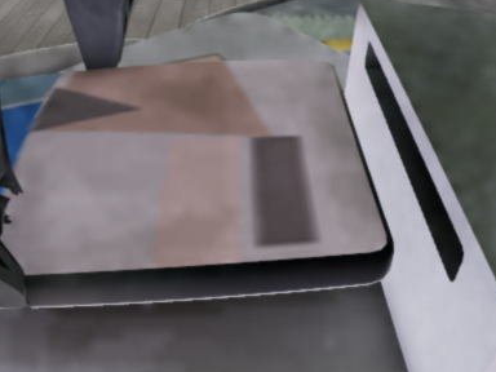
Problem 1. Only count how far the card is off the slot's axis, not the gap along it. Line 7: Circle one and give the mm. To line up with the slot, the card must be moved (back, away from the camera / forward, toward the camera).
Forward, toward the camera, 7.3 mm
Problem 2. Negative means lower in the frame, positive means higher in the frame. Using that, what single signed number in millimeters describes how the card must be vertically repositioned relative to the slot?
+2.3 mm
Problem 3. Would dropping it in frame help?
No
